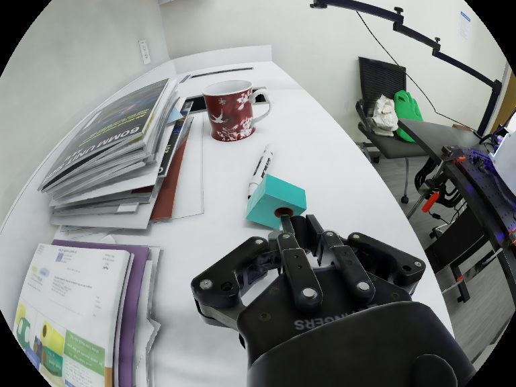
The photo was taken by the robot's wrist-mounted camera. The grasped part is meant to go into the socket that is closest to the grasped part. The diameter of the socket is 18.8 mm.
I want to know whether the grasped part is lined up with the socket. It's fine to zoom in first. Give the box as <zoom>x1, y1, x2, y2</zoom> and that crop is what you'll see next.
<zoom>270, 180, 370, 280</zoom>
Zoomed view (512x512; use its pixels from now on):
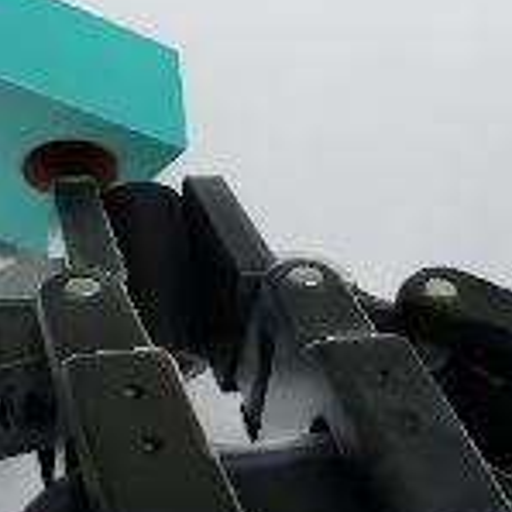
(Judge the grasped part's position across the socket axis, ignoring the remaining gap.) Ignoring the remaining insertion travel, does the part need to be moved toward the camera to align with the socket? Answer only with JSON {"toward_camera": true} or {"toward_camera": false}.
{"toward_camera": false}
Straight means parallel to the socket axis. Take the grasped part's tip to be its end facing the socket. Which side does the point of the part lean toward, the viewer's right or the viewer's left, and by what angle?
The viewer's left, 5°
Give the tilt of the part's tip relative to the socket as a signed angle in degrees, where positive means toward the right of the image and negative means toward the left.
-5°
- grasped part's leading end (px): (136,204)
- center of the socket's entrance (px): (70,169)
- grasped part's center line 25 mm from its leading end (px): (151,332)
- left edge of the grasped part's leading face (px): (90,208)
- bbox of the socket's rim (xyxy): [21, 139, 119, 197]
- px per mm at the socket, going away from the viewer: 3.1
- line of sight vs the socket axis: 53 deg
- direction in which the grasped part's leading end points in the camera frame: [-0.01, -0.78, 0.62]
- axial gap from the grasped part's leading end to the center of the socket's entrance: 12 mm
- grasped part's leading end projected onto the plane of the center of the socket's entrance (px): (133,152)
